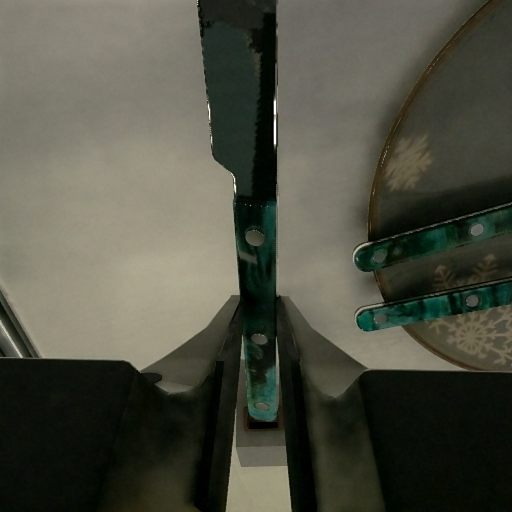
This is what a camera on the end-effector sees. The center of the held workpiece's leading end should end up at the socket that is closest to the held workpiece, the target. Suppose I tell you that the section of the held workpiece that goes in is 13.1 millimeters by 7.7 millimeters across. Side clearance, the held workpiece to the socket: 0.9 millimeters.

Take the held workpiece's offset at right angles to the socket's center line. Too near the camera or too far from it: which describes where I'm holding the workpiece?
Too far from it.

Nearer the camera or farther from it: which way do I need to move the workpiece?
Nearer the camera.

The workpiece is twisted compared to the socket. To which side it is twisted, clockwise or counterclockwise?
Clockwise

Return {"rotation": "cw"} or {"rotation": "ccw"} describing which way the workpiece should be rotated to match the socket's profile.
{"rotation": "ccw"}

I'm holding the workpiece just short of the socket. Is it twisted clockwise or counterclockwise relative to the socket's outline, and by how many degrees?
Clockwise, 13 degrees.

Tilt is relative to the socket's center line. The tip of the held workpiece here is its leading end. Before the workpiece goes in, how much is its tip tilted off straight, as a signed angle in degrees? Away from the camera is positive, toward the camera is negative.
-13°

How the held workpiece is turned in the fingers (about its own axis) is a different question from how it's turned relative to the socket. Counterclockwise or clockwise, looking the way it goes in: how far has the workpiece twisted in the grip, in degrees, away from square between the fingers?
clockwise, 11 degrees
